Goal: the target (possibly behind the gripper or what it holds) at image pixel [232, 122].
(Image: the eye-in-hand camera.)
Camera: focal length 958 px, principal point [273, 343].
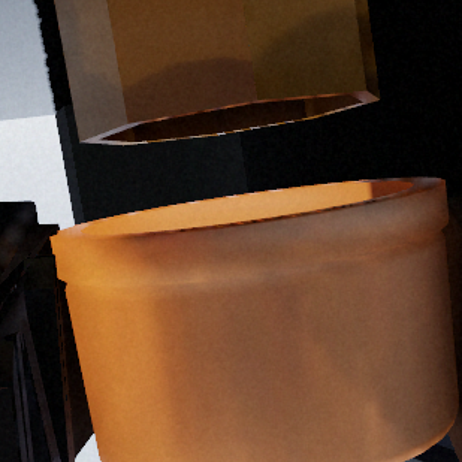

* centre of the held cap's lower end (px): [247, 205]
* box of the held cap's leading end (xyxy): [50, 177, 444, 240]
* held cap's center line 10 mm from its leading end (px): [264, 328]
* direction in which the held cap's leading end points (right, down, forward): [-0.14, -0.97, -0.22]
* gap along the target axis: 7.0 mm
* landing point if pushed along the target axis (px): [233, 115]
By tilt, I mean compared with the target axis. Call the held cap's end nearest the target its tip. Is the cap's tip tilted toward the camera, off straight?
Yes.
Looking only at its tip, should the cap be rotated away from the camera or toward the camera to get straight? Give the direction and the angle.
Away from the camera, 4°
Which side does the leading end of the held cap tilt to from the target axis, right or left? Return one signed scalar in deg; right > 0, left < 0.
0
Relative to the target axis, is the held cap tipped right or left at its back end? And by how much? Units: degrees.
0°
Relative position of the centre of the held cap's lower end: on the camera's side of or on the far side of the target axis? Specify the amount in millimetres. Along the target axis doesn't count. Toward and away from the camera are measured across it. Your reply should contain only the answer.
6.0 mm to the camera's side
